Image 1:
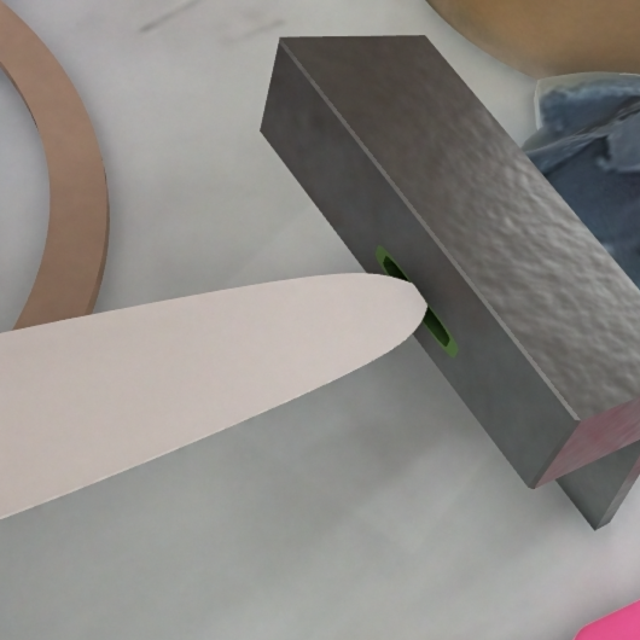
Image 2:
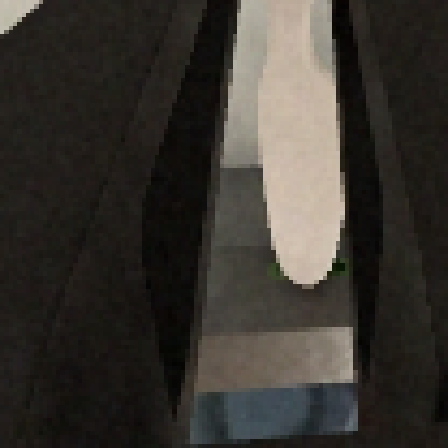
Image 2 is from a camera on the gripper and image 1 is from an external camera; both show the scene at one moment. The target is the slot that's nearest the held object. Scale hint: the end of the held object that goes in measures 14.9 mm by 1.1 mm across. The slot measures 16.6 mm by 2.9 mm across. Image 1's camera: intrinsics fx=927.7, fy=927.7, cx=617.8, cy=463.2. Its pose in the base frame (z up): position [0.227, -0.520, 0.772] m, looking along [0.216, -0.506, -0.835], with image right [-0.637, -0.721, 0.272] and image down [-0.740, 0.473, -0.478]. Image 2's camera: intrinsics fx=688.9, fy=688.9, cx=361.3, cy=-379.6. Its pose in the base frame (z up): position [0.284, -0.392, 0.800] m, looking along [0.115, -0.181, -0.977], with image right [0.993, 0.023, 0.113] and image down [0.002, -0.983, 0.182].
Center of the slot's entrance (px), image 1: (415, 300)
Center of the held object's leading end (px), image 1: (418, 295)
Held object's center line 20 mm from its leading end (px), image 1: (293, 334)
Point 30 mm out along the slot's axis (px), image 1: (215, 351)
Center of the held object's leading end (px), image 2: (304, 282)
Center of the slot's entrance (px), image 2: (311, 268)
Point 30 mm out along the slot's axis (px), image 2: (319, 196)
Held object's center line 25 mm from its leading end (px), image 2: (304, 223)
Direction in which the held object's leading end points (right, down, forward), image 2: [-0.03, 0.91, 0.40]
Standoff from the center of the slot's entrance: 1.9 mm
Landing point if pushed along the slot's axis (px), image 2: (304, 286)
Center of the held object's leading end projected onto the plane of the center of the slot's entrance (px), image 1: (429, 293)
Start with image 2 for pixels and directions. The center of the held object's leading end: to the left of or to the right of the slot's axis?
Left
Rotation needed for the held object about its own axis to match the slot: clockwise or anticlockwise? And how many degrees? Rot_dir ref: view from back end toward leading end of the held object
8° anticlockwise
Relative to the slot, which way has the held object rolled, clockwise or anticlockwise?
Clockwise
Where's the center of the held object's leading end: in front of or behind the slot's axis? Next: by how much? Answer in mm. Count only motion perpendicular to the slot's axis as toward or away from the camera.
3.6 mm in front
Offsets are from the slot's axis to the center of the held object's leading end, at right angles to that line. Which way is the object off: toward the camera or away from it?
Toward the camera, 3.6 mm.
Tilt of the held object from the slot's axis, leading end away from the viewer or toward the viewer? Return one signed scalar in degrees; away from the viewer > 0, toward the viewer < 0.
1
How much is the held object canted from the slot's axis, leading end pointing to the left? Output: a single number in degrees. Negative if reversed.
-3
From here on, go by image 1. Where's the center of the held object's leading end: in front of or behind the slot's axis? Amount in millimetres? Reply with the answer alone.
3.8 mm in front
